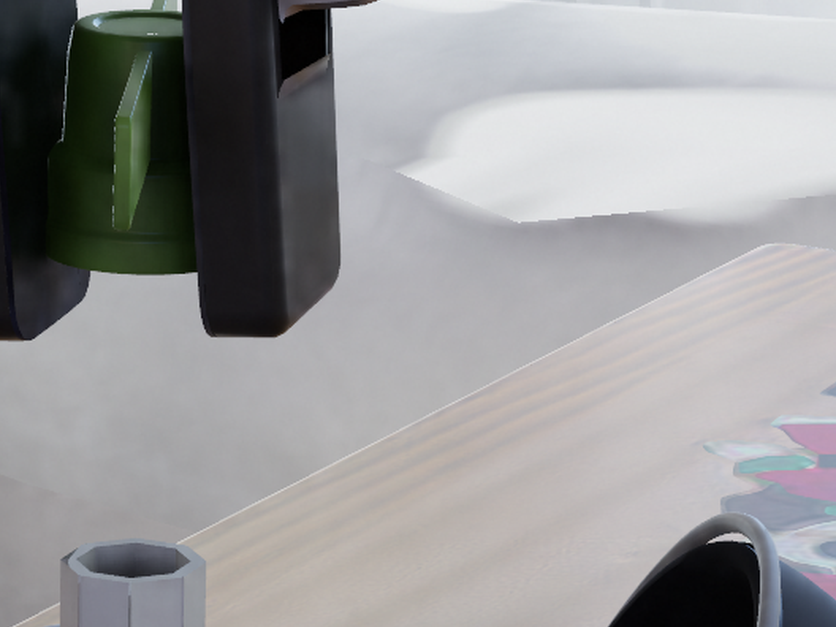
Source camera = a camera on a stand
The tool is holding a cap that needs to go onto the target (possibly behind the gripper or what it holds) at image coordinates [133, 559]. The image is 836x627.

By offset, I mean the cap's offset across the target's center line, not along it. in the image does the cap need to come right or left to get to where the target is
left

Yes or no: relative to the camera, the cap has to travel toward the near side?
No

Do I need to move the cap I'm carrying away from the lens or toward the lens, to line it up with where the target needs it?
I need to move it away from the lens.

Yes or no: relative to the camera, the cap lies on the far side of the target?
No
